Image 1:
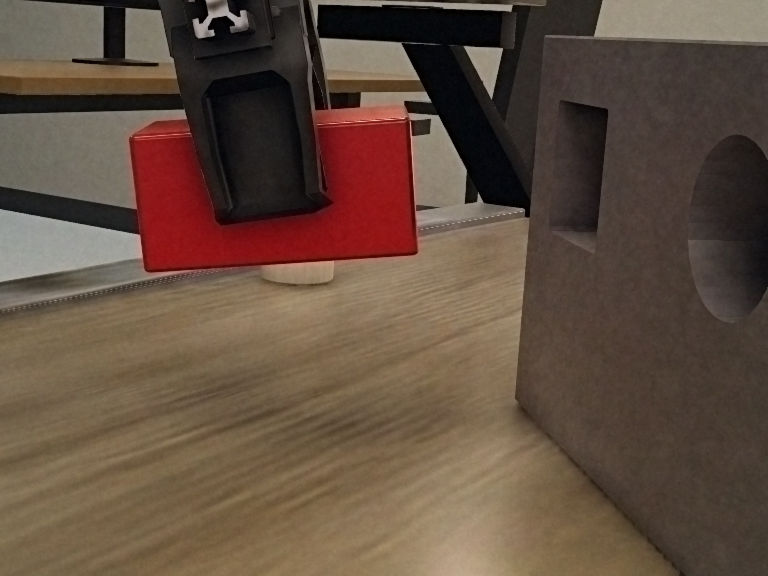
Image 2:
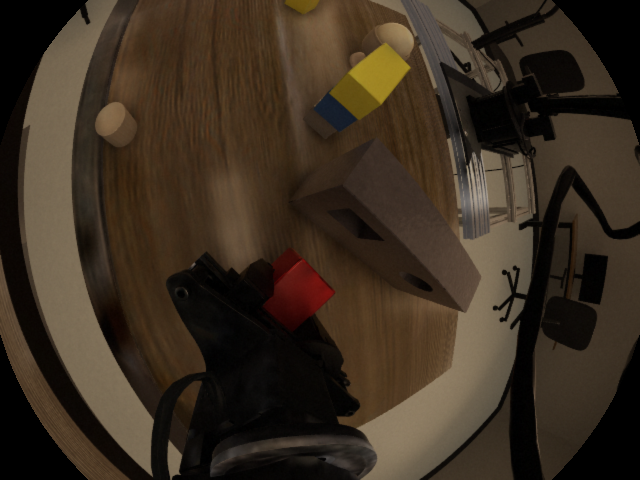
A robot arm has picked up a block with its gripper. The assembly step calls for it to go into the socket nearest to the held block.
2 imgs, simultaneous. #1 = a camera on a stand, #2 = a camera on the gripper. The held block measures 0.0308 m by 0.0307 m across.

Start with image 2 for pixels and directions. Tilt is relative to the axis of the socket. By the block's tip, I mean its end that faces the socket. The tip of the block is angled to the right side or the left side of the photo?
It is angled to the right side.

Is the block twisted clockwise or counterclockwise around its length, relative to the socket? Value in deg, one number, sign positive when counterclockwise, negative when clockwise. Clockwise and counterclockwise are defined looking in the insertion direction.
-1

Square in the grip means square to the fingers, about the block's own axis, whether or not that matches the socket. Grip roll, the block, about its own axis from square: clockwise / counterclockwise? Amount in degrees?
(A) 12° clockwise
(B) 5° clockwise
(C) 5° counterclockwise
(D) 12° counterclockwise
B

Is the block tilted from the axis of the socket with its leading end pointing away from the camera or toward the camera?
toward

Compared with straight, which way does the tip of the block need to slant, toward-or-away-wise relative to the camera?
Away from the camera
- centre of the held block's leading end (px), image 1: (412, 176)
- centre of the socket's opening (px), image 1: (576, 173)
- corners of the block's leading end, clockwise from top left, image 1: (406, 103), (410, 116), (419, 256), (414, 229)
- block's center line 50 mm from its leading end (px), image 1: (197, 191)
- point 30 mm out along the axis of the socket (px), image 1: (450, 169)
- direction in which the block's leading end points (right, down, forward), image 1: [1.00, -0.07, -0.01]
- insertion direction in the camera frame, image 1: [0.98, 0.01, 0.20]
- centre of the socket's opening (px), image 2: (354, 225)
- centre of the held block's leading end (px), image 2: (312, 268)
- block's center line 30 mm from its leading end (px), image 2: (277, 301)
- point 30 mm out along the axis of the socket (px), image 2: (328, 264)
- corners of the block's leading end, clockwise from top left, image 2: (290, 245), (303, 257), (337, 292), (319, 276)
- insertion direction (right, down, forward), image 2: [0.55, -0.82, 0.18]
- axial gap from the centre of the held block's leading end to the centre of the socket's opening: 3.73 cm
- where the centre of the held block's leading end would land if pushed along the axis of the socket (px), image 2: (344, 219)
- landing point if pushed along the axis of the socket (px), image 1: (566, 181)

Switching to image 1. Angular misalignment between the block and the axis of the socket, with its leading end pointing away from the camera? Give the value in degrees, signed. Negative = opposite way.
-11

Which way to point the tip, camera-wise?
Away from the camera.
